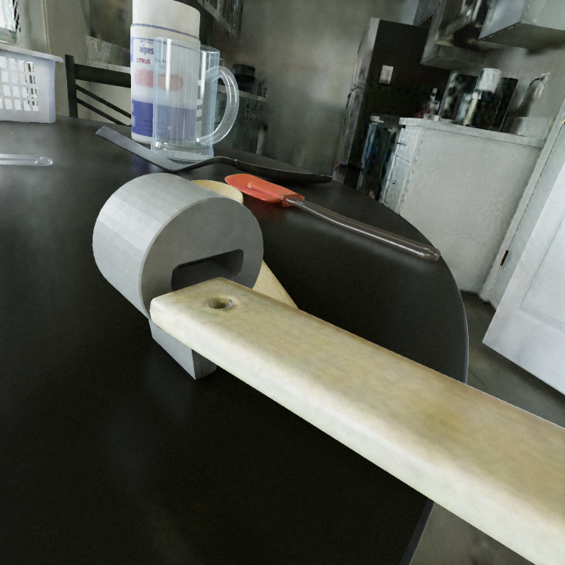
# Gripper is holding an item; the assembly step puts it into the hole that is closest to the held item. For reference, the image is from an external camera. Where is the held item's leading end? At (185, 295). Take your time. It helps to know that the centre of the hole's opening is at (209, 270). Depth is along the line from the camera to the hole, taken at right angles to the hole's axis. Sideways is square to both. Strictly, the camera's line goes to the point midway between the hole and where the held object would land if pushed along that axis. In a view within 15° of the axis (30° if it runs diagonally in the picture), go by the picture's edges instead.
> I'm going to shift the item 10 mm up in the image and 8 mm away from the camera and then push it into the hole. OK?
No. Swing the item's rear end 5.6° down in the image, pivoting on its leading end. Then make that move, and slide it straight in.

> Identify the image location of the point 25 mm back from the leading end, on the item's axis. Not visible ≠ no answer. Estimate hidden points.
(244, 329)

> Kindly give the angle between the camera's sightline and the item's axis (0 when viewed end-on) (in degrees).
41.7

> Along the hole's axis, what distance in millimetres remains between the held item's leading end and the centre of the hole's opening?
7 mm

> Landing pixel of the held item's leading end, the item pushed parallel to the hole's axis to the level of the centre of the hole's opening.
(173, 286)

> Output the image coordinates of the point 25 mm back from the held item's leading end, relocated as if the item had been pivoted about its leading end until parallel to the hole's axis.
(240, 337)

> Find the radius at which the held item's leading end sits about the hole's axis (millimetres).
13
